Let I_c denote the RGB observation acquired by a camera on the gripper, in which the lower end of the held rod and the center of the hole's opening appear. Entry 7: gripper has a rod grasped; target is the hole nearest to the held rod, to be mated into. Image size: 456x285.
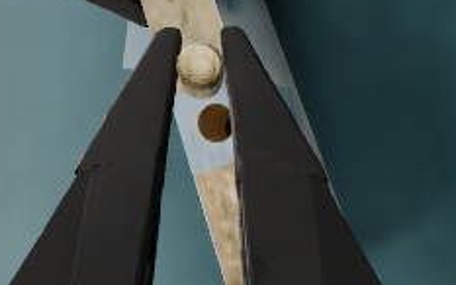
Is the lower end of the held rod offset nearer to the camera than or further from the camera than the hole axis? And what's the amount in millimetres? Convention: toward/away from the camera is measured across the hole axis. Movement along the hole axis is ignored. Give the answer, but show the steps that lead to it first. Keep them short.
Leading end at (201, 79), hole at (216, 122)
Gap along the axis ≈ 15.0 mm
Pushed straight in, it lands at (226, 88)
Its miss has a component of 1.0 px nearer to the camera
Scale that way ≈ 4.6 px/mm
Offset = 1.0 / 4.6 = 0.2 mm
Final answer: Nearer, 0.2 mm

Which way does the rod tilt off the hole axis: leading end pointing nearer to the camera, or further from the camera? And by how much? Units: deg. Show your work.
Leading end at (201, 79)
20 mm back along its center line: (200, 67)
If it were straight, that would be at (161, 65)
The difference has a component of 35.6 px nearer to the camera
At about 5.45 px/mm, that's 35.6 / 5.45 = 6.5 mm
Its rear end leans asin(6.5 / 20) = 19° that way, so its leading end points further from the camera
Final answer: Further, 19°

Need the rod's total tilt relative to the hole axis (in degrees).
19°
